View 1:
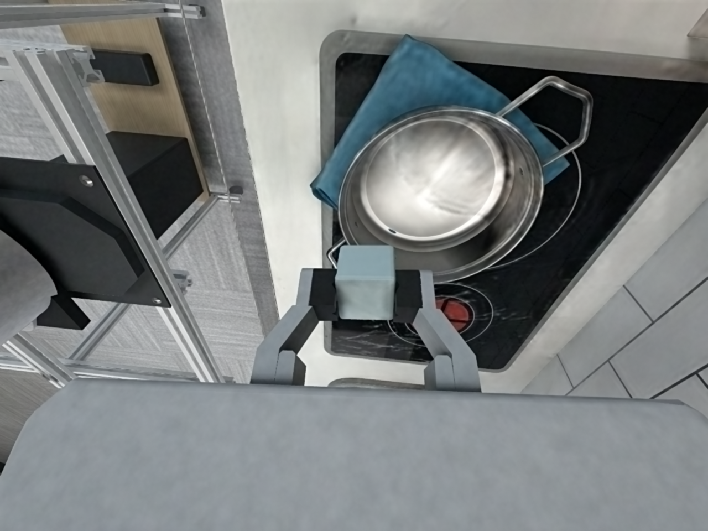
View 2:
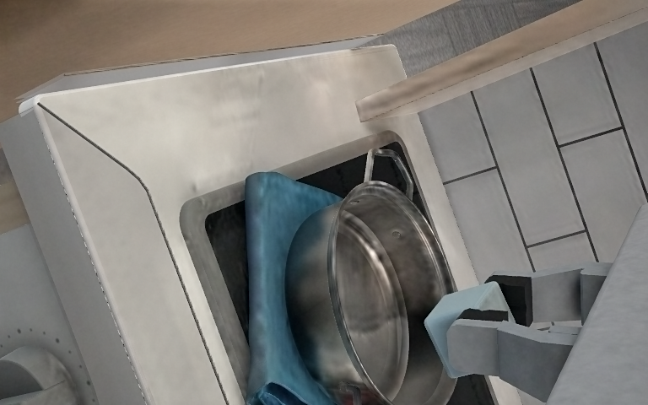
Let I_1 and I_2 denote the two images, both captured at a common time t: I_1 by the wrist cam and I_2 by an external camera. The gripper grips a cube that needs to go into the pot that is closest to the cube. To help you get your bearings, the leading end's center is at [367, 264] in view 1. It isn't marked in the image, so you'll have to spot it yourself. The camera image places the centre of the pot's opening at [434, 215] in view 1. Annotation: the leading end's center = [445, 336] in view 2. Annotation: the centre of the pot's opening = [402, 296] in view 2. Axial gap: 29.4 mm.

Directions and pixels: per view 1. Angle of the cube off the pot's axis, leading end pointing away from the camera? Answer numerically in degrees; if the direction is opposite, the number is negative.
2

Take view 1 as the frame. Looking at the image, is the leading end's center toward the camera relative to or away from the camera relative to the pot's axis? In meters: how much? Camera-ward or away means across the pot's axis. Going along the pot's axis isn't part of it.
away, 0.0051 m

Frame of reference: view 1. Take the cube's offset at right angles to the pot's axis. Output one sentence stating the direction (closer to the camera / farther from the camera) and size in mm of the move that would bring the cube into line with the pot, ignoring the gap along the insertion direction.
Move it 5.1 mm closer to the camera.

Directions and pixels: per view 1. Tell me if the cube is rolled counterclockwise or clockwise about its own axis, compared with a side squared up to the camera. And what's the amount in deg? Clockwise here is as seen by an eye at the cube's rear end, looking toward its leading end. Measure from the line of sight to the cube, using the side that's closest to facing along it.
counterclockwise, 4 degrees

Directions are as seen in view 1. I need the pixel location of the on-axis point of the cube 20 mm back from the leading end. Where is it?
[365, 295]

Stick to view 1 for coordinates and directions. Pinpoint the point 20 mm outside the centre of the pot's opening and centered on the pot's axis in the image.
[439, 238]

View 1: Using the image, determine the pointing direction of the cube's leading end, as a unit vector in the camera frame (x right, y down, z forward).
[0.07, -0.64, 0.77]

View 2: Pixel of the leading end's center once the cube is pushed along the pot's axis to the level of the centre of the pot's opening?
[379, 351]

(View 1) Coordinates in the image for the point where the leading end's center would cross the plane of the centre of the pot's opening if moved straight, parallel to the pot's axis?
[370, 228]
